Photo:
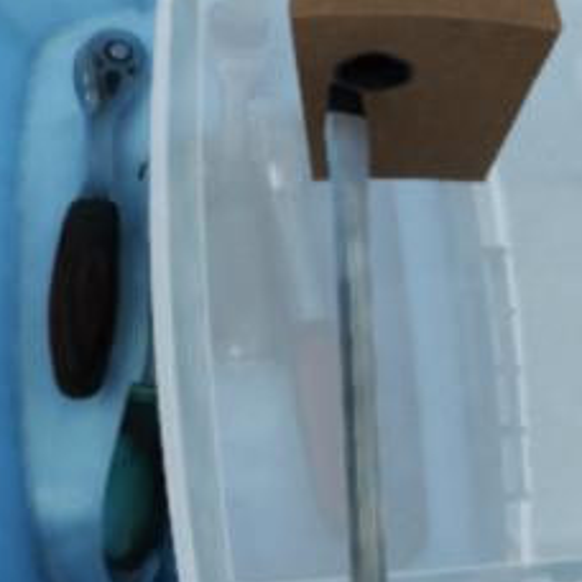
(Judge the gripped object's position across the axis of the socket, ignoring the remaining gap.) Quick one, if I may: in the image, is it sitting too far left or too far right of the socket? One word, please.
left
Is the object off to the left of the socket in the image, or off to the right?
It's off to the left.
